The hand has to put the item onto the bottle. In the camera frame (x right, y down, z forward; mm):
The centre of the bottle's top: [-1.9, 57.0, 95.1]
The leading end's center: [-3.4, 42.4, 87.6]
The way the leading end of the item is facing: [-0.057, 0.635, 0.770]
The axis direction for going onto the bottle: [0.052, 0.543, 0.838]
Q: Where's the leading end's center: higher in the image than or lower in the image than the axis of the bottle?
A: Higher
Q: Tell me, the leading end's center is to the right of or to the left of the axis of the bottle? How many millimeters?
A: Left, 1 mm
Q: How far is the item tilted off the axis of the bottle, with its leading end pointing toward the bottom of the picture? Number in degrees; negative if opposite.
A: 7
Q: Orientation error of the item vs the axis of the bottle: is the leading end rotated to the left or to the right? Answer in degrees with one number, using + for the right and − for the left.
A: -6
